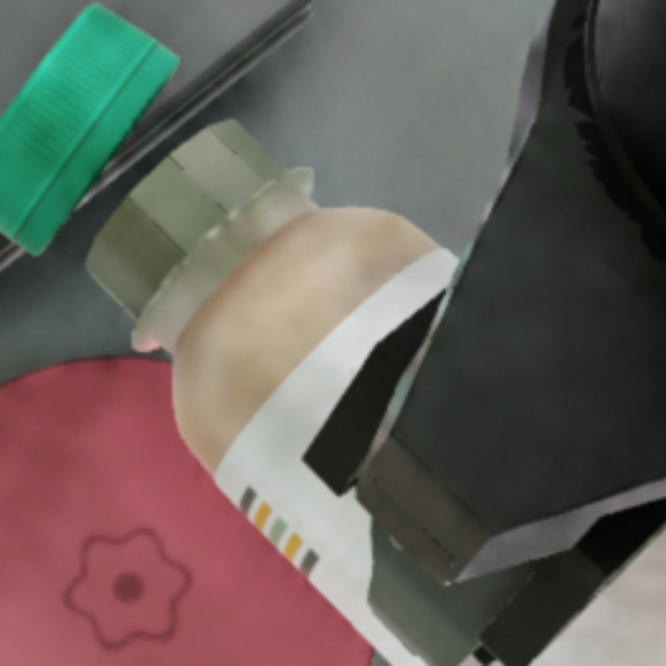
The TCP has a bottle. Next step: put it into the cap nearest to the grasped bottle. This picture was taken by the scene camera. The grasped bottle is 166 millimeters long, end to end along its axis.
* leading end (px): (162,197)
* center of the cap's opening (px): (109,159)
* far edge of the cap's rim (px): (110,160)
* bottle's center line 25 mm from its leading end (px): (269,303)
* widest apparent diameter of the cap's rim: 206 px
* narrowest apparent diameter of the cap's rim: 4 px
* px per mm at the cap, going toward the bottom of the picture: 6.1
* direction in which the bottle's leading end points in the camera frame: [-0.70, -0.69, 0.18]
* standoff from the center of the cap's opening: 10.8 mm
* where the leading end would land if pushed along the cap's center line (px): (108,158)

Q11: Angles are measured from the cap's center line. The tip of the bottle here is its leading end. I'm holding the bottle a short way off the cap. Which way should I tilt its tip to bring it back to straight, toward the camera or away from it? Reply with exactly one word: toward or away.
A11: toward

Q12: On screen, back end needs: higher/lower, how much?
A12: Higher, 8°

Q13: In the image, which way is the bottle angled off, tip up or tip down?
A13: Tip up
